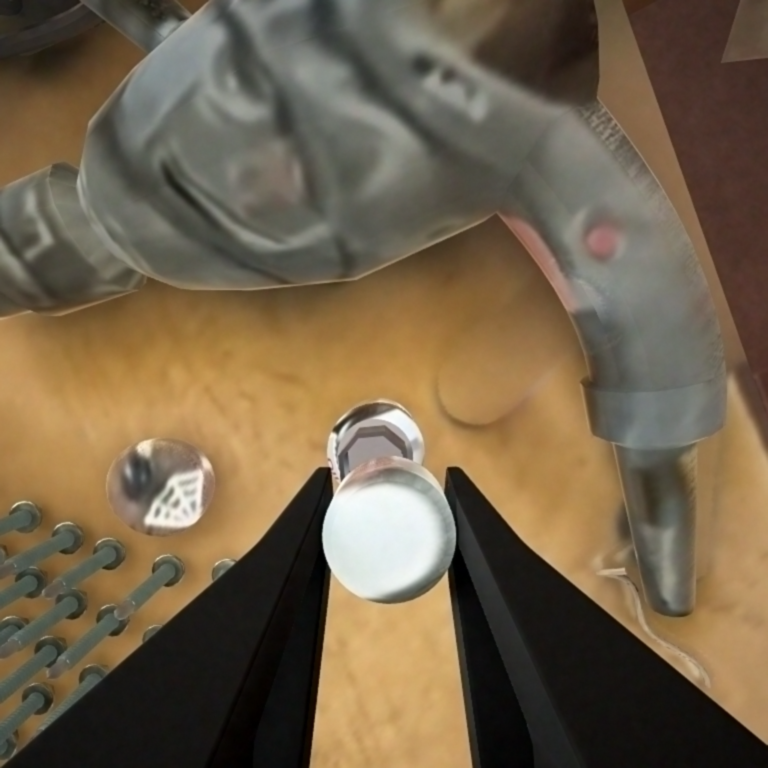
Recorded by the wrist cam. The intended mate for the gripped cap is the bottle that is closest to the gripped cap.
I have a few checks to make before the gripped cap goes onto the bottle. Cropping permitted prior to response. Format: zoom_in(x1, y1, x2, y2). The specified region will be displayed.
zoom_in(260, 370, 490, 600)
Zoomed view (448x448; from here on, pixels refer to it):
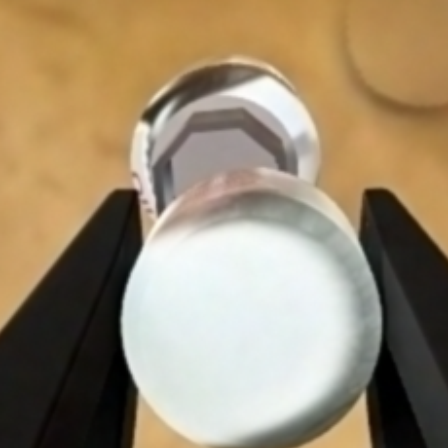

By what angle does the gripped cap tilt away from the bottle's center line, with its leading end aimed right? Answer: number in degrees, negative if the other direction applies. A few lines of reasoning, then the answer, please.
Leading end at x=252, y=280
20 mm back along its center line: x=251, y=327
If it were straight, that would be at x=253, y=340
The difference has a component of 2.6 px left
At about 10.19 px/mm, that's 2.6 / 10.19 = 0.3 mm
Its rear end leans asin(0.3 / 20) = 1° that way, so its leading end points right
So: 1

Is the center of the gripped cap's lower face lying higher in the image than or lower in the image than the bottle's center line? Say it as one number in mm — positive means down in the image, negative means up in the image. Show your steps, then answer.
Leading end at x=252, y=280, bottle at x=221, y=188
Gap along the axis ≈ 28.9 mm
Pushed straight on, it lands at x=251, y=224
Its miss has a component of 35.7 px down in the image
Scale that way ≈ 6.6 px/mm
Offset = 35.7 / 6.6 = 5.4 mm
So: 5.4

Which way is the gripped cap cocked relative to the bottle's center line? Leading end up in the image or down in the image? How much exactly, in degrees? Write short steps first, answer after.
Leading end at x=252, y=280
20 mm back along its center line: x=251, y=327
If it were straight, that would be at x=253, y=340
The difference has a component of 12.6 px up in the image
At about 10.12 px/mm, that's 12.6 / 10.12 = 1.2 mm
Its rear end leans asin(1.2 / 20) = 3° that way, so its leading end points down in the image
So: 3 degrees down

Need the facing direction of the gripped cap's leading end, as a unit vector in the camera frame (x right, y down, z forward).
[0.02, 0.04, 1.00]
